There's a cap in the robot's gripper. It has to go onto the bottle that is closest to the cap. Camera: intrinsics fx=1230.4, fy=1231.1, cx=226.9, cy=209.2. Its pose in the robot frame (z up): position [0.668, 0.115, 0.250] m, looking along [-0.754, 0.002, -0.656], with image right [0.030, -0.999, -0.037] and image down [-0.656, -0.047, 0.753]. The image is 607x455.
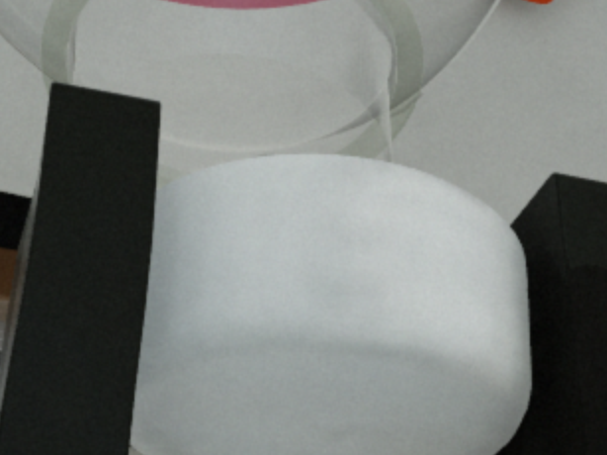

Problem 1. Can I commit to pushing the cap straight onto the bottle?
No. Tilt the cap's rear end 8.2° to the near side, pivoting on its leading end. Shift the cap 6.0 mm left and 5.5 mm to the near side. Then guide it straight on.

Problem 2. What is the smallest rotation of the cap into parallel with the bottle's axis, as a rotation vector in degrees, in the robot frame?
[1, 8, 0]

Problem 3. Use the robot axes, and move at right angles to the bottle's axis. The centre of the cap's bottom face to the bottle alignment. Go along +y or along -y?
+y

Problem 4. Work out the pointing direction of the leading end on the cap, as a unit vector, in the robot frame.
[0.14, -0.02, -0.99]

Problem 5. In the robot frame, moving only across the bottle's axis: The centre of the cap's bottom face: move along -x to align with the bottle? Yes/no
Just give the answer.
no

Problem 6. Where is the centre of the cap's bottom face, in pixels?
[313, 270]

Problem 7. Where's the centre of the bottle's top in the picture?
[226, 178]

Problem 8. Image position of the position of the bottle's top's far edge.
[228, 281]

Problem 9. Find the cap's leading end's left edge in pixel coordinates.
[108, 261]

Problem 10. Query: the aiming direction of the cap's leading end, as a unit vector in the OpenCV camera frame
[0.06, -0.84, 0.54]

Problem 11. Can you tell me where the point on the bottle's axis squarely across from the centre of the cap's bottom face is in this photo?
[224, 216]

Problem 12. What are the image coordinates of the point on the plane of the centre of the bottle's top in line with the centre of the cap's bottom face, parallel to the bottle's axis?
[312, 232]
